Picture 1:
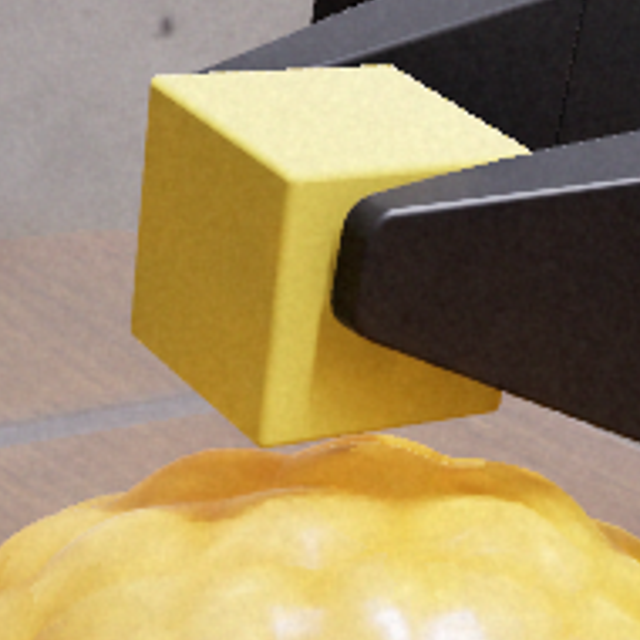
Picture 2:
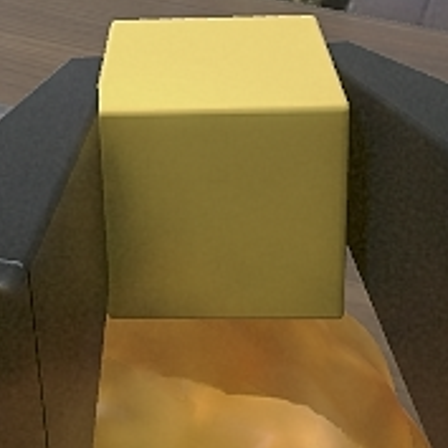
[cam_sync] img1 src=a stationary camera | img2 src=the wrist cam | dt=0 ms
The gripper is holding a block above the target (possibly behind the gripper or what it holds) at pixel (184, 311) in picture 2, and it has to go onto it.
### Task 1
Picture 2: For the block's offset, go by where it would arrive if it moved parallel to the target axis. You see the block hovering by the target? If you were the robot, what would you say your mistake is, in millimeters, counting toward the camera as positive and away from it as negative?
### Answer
-3.0 mm
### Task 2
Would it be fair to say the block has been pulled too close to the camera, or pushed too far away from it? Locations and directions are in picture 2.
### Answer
pushed
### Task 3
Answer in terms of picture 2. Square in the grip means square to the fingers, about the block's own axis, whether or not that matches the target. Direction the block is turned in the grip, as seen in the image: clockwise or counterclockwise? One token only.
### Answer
clockwise
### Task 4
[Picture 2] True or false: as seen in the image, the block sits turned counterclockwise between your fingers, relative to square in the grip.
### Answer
False
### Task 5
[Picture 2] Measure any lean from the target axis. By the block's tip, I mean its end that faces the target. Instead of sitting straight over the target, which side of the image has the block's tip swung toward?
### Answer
Right
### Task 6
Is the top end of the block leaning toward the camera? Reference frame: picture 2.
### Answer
Yes
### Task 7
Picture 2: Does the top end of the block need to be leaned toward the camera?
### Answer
No
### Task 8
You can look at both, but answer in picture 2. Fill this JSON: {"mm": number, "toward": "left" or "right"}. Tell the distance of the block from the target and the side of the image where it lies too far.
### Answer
{"mm": 2.6, "toward": "right"}
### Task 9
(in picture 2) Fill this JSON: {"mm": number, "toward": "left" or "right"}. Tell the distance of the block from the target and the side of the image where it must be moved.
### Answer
{"mm": 2.6, "toward": "left"}
